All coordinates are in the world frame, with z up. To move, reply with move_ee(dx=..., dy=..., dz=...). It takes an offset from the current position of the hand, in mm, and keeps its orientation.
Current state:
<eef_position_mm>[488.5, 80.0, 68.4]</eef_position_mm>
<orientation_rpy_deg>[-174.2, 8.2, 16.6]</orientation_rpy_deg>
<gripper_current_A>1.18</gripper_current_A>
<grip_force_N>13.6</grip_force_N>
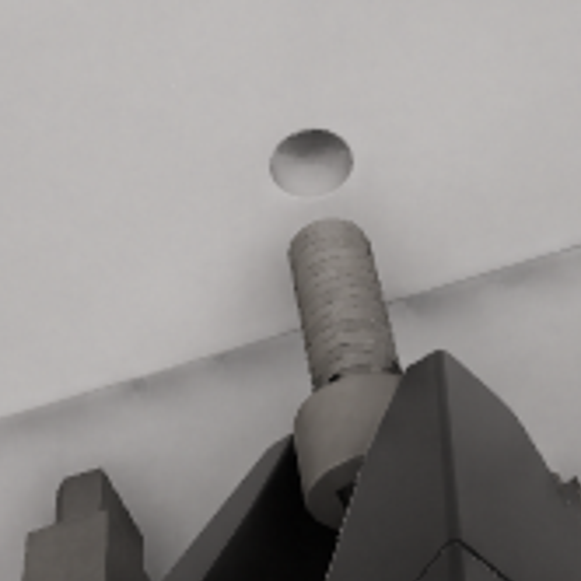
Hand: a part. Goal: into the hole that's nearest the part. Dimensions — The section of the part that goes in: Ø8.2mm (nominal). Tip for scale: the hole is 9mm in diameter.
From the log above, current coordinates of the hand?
[488.5, 80.0, 68.4]

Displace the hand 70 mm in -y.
move_ee(dx=0.0, dy=-70.0, dz=0.0)
